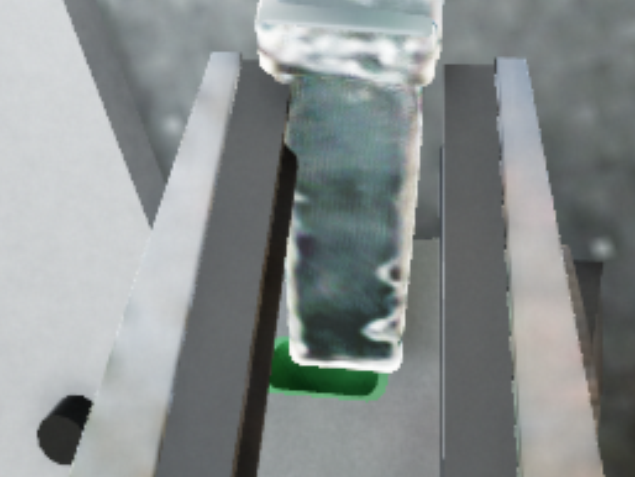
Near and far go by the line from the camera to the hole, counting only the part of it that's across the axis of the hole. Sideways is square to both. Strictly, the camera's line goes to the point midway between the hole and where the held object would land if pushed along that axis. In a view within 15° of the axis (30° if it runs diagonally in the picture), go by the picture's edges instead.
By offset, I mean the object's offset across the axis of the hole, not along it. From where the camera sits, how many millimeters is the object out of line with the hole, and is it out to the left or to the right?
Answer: 5 mm, to the right
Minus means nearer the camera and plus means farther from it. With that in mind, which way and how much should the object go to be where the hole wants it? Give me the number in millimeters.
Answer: +7 mm
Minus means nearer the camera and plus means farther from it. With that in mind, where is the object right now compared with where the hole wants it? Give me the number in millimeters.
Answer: -7 mm
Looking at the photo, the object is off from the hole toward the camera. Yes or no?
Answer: Yes
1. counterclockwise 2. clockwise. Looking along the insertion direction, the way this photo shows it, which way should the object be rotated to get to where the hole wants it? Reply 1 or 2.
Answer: 2
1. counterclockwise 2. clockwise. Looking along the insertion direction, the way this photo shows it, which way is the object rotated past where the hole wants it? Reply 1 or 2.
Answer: 1
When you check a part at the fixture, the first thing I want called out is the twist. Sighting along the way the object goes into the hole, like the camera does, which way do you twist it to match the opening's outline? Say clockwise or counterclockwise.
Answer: clockwise
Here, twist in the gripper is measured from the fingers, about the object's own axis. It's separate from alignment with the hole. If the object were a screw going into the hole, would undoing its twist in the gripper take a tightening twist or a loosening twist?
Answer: It would take a loosening twist of 3 degrees.
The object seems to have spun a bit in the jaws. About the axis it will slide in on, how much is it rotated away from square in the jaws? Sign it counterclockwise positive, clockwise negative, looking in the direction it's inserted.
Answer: -3°
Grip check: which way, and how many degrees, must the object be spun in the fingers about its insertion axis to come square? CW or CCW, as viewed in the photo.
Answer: CCW 3°
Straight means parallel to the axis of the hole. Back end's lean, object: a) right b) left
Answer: a
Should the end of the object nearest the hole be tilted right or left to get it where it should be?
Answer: right
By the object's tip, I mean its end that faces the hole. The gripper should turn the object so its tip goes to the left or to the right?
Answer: So the tip goes to the right.
